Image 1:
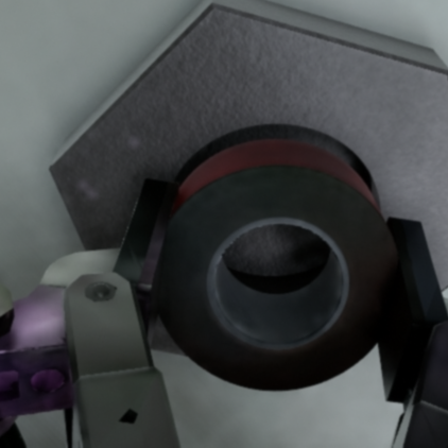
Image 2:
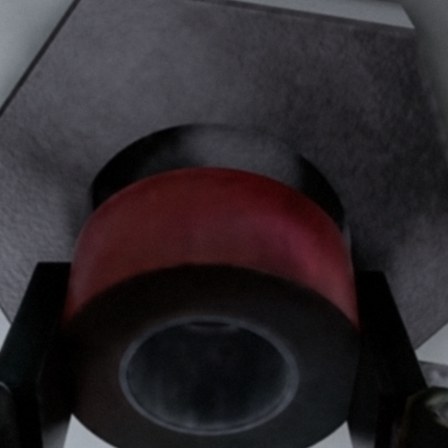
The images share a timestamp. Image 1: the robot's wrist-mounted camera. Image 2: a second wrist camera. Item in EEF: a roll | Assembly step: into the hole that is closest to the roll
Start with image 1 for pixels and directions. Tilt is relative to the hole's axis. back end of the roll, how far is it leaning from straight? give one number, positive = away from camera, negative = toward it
-11°
